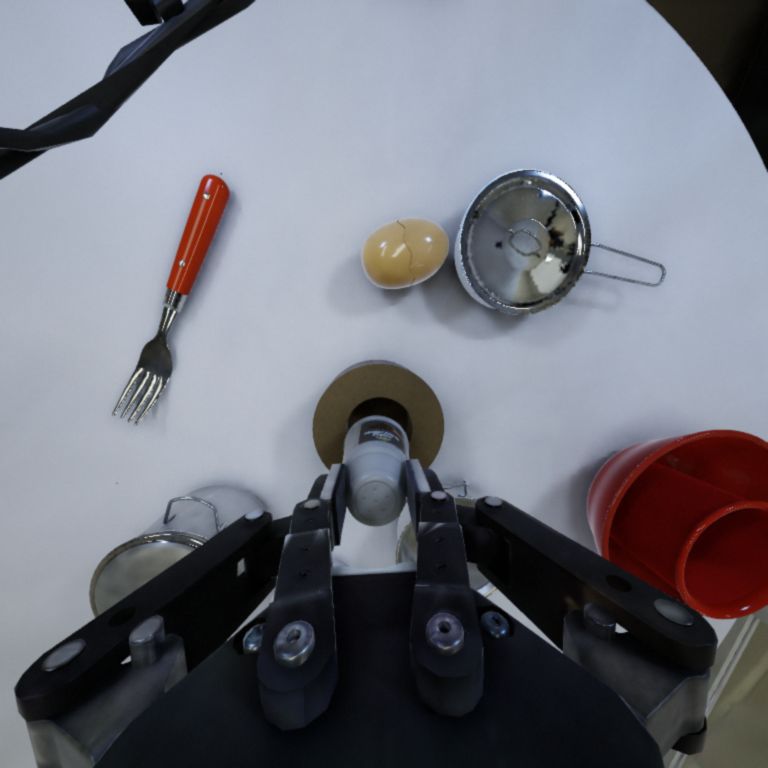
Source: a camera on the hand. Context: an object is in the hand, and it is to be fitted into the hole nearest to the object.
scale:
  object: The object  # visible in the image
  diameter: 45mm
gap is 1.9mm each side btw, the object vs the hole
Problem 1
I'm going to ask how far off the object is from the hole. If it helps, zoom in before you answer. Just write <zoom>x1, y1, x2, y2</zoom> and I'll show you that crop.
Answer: <zoom>300, 370, 460, 530</zoom>
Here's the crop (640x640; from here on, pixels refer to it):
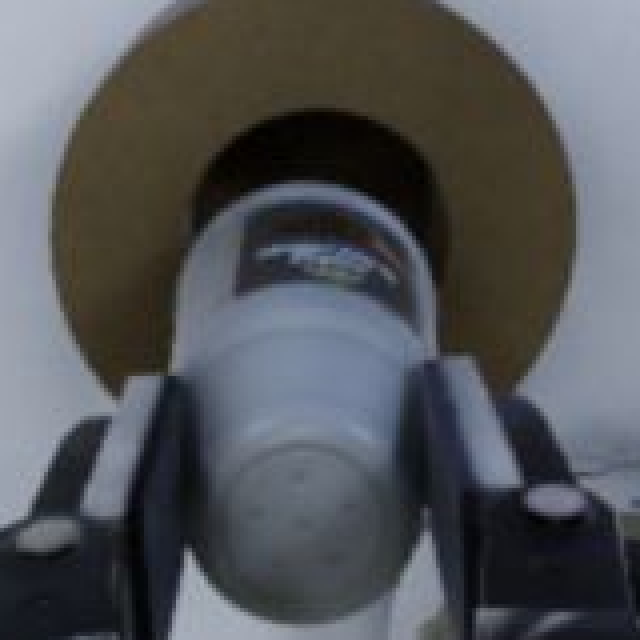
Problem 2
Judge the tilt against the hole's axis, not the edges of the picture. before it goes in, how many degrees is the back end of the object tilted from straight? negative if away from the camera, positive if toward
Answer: +1.7°
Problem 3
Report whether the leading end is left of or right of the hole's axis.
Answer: left
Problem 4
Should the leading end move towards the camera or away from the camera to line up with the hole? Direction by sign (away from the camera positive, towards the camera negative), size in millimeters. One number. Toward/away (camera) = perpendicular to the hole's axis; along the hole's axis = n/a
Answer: -8.2
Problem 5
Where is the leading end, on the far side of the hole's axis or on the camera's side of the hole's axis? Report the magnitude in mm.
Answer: 8.2 mm to the far side
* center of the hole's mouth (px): [318, 239]
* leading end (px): [305, 304]
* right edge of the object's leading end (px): [432, 286]
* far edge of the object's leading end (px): [323, 424]
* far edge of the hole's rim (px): [336, 363]
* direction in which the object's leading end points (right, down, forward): [-0.02, -0.14, 0.99]
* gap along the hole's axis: 9.5 mm
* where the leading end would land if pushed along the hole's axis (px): [303, 285]
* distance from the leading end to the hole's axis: 9.0 mm
